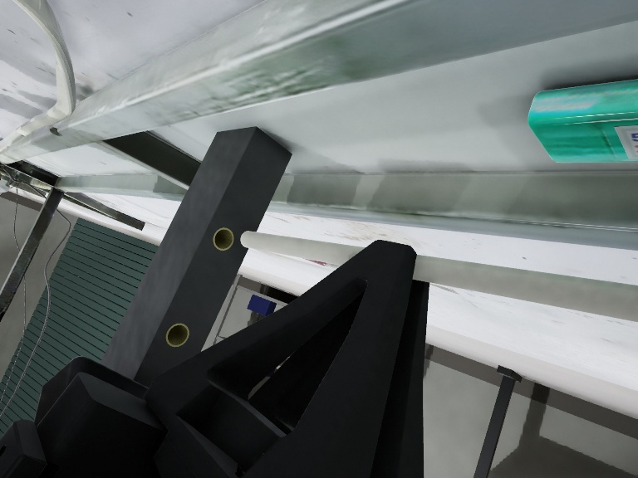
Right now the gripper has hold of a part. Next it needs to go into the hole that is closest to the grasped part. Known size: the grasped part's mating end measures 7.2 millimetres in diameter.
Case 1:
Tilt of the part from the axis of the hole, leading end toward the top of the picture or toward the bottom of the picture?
Down
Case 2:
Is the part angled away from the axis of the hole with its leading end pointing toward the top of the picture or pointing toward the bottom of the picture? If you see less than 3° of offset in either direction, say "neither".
neither
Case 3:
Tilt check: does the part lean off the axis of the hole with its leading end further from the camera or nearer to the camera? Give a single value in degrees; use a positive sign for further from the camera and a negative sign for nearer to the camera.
-1
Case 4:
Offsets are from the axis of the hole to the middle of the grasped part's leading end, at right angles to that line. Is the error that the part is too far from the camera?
No
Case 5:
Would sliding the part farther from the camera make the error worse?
No
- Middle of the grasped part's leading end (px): (246, 239)
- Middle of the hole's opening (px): (223, 239)
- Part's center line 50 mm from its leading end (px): (324, 251)
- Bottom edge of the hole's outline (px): (221, 248)
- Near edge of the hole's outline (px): (214, 237)
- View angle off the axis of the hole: 29°
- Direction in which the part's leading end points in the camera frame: [-0.66, -0.09, 0.75]
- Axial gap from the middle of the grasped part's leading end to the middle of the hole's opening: 31 mm
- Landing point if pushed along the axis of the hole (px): (212, 231)
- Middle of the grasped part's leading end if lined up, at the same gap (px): (258, 247)
